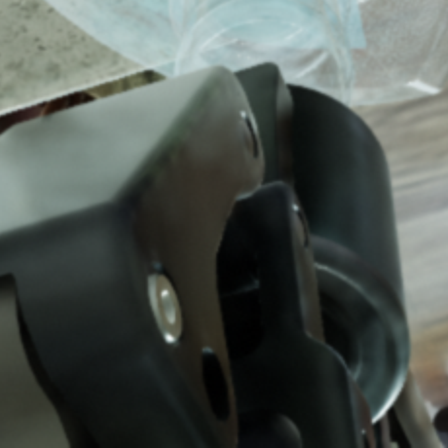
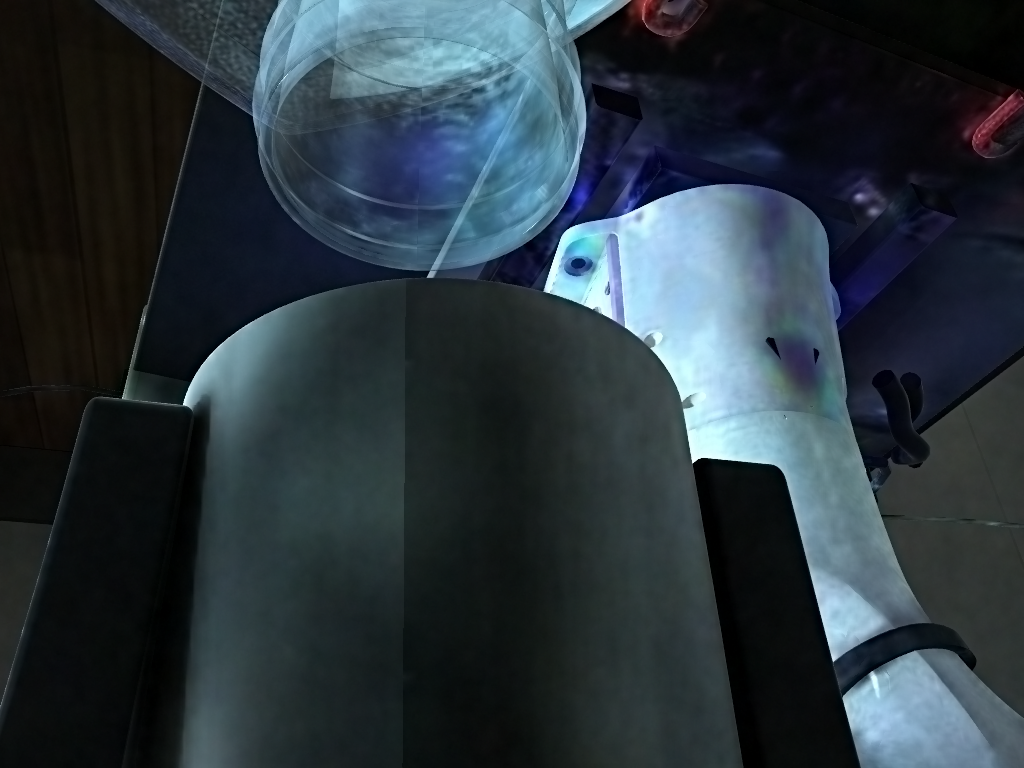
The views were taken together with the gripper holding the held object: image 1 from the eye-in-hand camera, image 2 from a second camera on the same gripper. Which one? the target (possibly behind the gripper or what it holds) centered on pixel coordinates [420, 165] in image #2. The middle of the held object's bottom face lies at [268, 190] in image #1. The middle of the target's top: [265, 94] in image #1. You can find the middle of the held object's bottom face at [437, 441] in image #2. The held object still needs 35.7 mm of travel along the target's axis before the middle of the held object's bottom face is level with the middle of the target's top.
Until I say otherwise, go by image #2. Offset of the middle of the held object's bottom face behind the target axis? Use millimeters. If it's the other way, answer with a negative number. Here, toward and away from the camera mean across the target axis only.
0.6
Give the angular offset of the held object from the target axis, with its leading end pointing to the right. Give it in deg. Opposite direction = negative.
-1
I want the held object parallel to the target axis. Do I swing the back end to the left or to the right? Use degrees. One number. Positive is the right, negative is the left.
-1
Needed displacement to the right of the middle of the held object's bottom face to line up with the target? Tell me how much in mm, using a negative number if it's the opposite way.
-2.1
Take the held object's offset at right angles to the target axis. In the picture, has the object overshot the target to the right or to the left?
It has overshot to the right.
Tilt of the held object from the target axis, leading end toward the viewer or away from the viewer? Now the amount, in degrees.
1° away
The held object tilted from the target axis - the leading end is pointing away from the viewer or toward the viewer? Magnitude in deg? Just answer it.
1° away
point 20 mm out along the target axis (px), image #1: [268, 150]
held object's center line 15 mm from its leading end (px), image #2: [439, 598]
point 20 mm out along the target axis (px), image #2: [417, 303]
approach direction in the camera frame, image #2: [-0.04, -0.79, 0.61]
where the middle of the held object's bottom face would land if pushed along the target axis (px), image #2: [439, 170]
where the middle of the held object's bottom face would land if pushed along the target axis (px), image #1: [263, 85]
